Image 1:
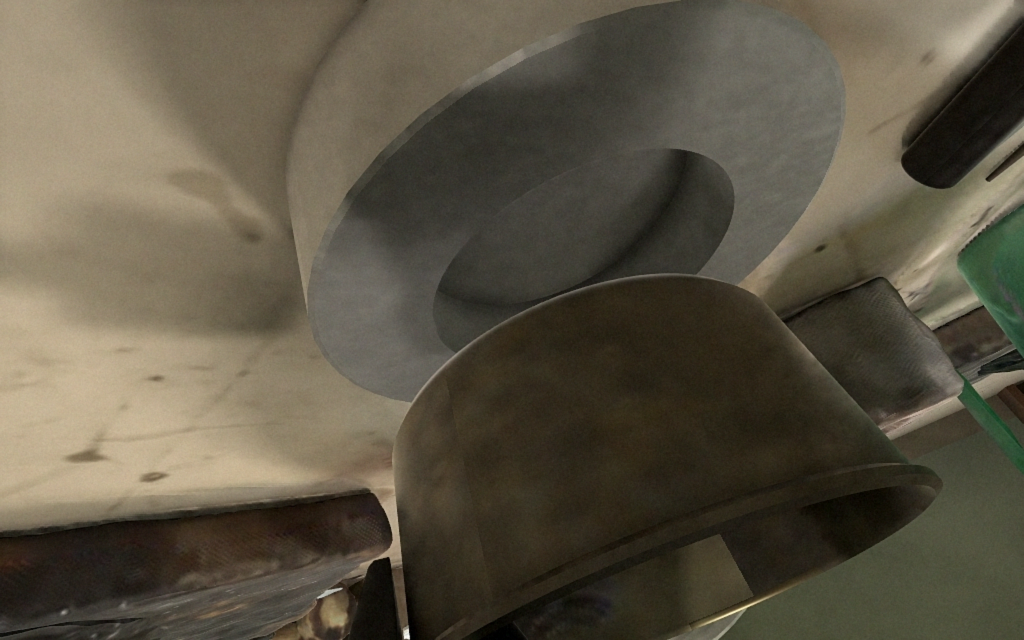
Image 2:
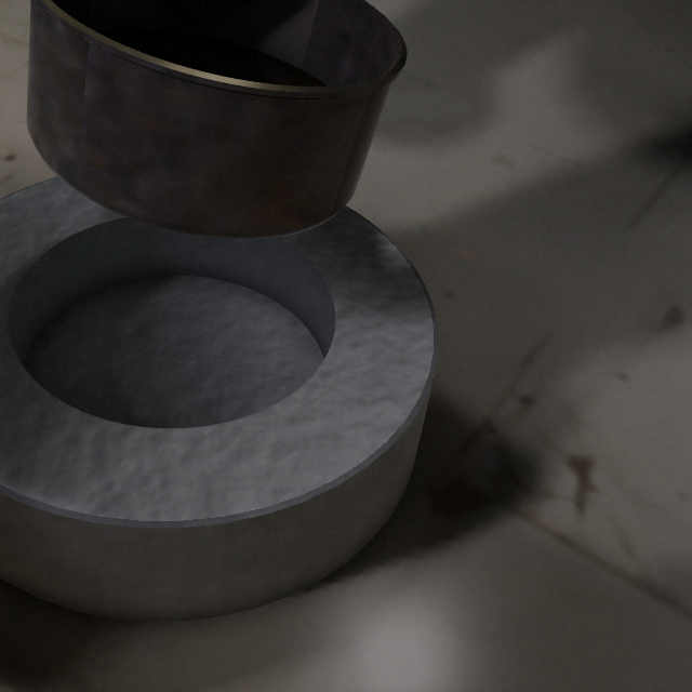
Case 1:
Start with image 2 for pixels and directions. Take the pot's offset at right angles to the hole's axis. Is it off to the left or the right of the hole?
right
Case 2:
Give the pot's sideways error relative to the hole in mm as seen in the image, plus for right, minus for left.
+5.3 mm
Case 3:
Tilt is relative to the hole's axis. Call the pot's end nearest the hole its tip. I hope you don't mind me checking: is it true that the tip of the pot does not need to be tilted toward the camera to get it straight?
Yes
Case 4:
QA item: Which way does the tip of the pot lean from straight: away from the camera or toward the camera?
The tip leans 4.8° toward the camera.
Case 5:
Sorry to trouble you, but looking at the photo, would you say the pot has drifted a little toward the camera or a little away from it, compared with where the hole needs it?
away
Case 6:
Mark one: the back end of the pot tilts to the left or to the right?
right
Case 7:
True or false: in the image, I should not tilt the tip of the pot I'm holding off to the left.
True
